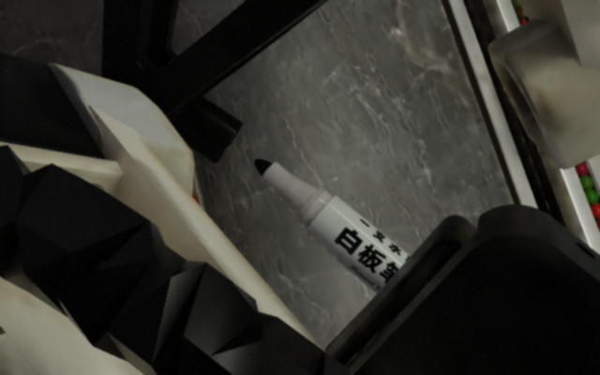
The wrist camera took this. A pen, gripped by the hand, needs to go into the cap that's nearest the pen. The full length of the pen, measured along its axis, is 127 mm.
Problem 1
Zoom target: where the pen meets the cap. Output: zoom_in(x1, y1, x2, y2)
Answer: zoom_in(190, 80, 370, 260)
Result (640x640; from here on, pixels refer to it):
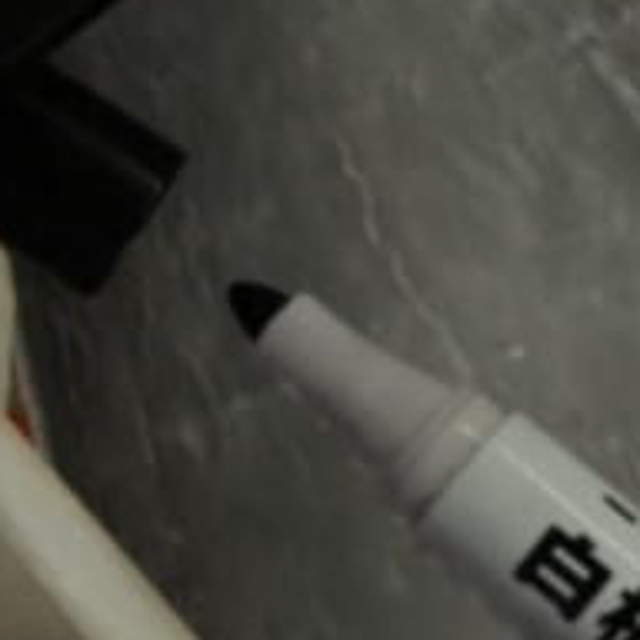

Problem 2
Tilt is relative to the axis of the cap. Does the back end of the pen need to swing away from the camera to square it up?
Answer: Yes

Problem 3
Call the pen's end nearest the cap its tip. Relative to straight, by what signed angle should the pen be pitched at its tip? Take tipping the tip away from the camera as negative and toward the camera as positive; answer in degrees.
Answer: +13°

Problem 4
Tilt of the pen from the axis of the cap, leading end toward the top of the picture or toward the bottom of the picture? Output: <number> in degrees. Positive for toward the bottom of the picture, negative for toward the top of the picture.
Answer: -6
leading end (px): x=230, y=285
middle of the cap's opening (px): x=139, y=229
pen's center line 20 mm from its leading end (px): x=424, y=446
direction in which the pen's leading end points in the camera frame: [-0.77, -0.63, 0.11]
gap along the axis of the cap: 8.3 mm
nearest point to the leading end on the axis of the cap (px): x=229, y=289
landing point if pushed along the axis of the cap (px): x=142, y=227
